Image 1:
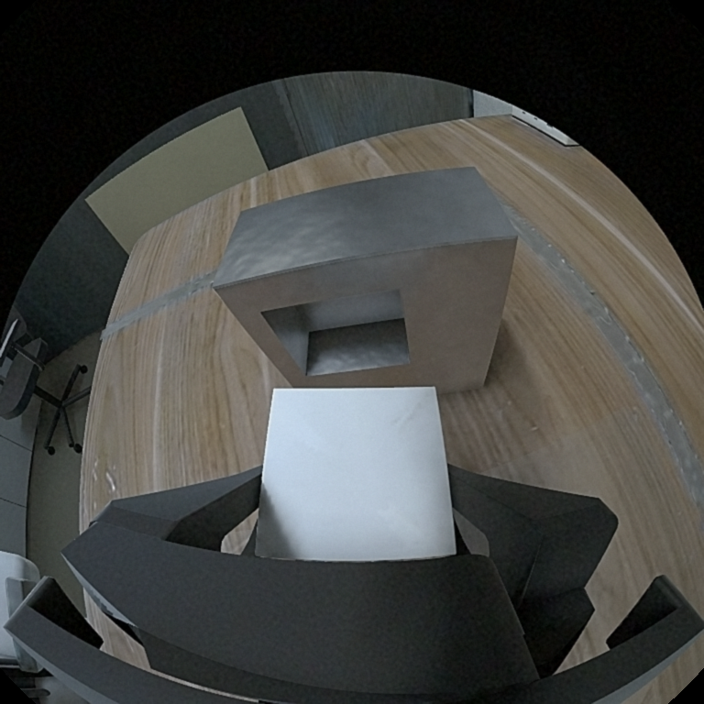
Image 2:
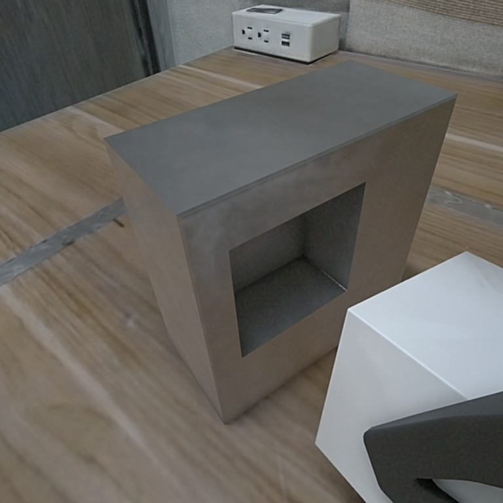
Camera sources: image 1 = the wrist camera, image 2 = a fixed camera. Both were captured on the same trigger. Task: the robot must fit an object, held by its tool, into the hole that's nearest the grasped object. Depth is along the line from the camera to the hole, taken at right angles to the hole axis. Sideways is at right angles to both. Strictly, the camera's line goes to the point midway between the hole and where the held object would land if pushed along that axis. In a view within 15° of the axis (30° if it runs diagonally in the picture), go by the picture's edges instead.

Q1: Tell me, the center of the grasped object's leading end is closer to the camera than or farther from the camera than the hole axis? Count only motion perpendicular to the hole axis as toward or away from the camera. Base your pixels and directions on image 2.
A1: Farther
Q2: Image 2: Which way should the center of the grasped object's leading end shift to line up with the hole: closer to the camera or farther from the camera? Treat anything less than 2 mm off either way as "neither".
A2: Closer
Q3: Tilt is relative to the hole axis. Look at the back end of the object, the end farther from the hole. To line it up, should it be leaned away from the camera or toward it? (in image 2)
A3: Away
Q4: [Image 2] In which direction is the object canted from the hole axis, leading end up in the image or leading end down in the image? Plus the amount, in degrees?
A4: Down, 3.7°
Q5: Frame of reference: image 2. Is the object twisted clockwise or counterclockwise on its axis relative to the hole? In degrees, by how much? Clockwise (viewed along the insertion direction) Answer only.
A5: Clockwise, 12.0°
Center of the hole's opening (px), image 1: (343,340)
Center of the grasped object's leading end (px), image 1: (355,423)
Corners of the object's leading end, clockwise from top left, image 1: (273,387), (435,385), (412,446), (298,447)
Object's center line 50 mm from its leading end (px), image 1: (355,554)
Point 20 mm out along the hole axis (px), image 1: (343,380)
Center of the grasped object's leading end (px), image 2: (390,346)
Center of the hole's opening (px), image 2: (300,274)
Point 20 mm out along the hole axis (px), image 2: (341,310)
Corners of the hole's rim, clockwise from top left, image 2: (228,250), (366,181), (347,290), (241,358)
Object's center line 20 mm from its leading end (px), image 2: (451,392)
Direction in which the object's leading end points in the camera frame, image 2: [-0.58, -0.45, 0.68]
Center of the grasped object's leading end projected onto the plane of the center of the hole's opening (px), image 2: (307,276)
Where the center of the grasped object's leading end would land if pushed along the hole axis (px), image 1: (353,343)
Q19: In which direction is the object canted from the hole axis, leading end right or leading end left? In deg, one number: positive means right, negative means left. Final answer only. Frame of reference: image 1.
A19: 0.6
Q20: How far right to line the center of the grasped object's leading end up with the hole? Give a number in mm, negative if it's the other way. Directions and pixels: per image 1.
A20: -4
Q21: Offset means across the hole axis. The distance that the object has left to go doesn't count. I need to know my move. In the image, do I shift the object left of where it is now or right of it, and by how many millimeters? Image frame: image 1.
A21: Left of it, 4 mm
